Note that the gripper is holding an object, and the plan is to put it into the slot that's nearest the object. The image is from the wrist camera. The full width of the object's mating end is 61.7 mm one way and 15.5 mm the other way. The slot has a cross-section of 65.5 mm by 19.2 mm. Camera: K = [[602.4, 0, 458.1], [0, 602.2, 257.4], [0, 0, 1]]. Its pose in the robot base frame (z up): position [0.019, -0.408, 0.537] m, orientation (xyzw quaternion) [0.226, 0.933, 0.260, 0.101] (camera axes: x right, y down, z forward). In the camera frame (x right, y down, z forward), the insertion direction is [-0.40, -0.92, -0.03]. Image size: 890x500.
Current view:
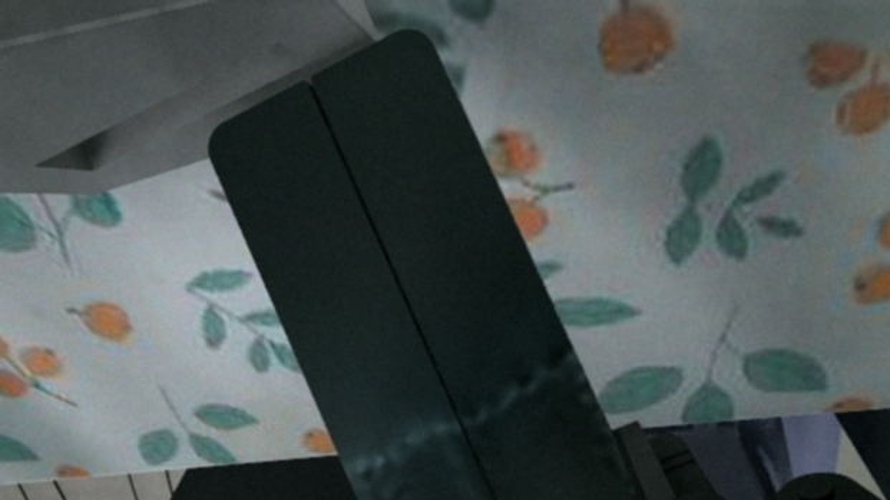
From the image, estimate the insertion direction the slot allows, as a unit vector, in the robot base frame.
[0.00, -0.90, -0.43]
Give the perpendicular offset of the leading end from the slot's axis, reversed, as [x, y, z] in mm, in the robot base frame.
[28.8, -7.8, 16.4]
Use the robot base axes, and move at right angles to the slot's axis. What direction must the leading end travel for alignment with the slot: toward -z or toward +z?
+z
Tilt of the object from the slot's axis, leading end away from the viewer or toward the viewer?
Away
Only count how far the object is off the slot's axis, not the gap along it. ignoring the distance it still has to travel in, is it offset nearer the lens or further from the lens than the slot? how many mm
further from the lens, 2 mm
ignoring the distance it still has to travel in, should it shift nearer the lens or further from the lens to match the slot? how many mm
nearer the lens, 2 mm
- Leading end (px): [319, 86]
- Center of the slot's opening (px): [176, 112]
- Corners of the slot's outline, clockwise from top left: [33, 166], [277, 41], [310, 62], [92, 170]
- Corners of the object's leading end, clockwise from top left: [208, 129], [410, 23], [423, 46], [240, 141]
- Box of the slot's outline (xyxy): [33, 41, 310, 170]
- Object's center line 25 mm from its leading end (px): [358, 175]
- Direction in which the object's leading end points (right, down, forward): [-0.41, -0.91, 0.05]
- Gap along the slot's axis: 5 mm
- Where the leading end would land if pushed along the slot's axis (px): [310, 68]
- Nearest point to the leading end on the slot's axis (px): [185, 132]
